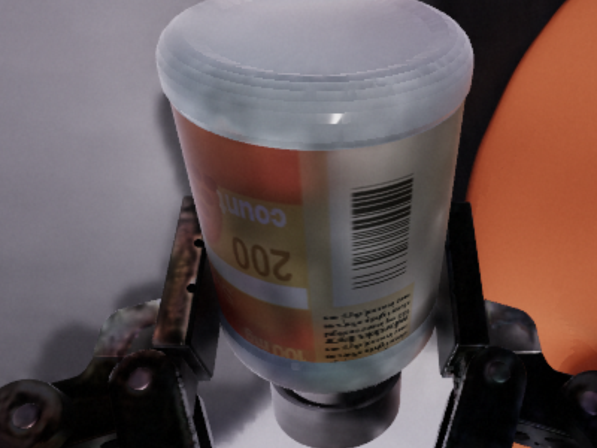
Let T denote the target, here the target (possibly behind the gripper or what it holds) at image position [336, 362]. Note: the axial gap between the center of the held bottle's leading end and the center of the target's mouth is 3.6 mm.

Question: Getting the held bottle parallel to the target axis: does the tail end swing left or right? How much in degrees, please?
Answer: 0°
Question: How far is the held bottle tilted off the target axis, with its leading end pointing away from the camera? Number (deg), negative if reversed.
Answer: 11
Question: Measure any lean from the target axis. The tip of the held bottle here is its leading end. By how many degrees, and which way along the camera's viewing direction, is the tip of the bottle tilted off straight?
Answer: 11° away from the camera
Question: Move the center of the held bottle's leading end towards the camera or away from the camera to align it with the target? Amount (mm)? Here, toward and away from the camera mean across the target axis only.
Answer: Away, 2.1 mm
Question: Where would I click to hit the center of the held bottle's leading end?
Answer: (334, 358)
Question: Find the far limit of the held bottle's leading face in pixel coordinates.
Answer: (333, 318)
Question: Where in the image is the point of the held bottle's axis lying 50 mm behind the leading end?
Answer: (328, 222)
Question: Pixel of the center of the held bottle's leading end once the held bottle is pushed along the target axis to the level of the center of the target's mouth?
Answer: (334, 367)
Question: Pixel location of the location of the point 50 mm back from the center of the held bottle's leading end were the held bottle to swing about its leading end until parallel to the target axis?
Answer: (329, 201)
